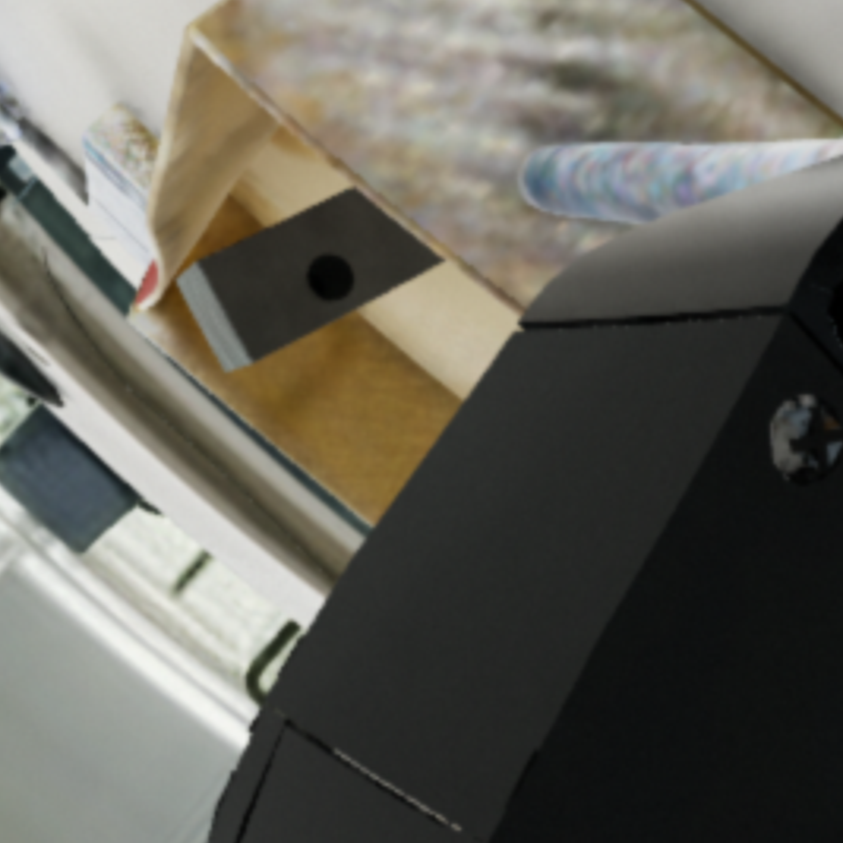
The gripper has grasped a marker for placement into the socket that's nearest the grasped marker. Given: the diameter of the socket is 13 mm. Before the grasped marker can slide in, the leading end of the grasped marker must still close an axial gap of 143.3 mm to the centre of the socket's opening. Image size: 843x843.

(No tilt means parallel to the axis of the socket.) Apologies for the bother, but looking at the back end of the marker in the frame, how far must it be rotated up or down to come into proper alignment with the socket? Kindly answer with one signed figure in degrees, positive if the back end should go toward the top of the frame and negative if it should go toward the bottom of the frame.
+12°
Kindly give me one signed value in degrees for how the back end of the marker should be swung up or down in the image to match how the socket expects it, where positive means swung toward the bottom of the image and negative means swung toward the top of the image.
-12°
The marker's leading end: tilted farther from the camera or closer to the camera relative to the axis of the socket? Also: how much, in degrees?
6 deg farther
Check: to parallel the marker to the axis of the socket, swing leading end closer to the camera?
Yes
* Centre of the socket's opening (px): (330, 277)
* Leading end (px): (544, 178)
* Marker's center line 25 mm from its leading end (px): (611, 181)
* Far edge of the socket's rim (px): (351, 267)
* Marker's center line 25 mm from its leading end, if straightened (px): (607, 144)
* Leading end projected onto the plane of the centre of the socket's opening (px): (337, 284)
